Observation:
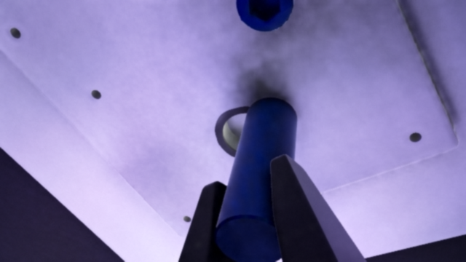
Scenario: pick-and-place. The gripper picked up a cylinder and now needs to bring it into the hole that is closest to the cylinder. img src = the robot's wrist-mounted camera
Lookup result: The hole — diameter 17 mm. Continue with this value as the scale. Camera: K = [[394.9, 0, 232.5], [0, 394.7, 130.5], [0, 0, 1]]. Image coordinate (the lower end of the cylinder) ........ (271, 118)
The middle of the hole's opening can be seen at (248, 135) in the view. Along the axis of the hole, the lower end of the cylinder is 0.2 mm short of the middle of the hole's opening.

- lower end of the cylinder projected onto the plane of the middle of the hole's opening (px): (271, 118)
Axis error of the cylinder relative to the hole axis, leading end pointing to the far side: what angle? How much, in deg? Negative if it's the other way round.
+0.5
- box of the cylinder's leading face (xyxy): [246, 96, 297, 139]
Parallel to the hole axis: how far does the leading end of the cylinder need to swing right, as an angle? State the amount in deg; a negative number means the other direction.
+0.5
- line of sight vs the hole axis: 36.4°
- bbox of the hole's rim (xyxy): [222, 113, 274, 155]
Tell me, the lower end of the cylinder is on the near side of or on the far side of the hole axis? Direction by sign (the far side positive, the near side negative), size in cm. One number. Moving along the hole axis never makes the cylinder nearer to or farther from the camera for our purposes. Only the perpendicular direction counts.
-0.85
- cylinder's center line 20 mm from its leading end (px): (265, 157)
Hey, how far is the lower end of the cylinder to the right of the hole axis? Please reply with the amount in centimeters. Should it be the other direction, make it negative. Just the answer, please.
+0.63
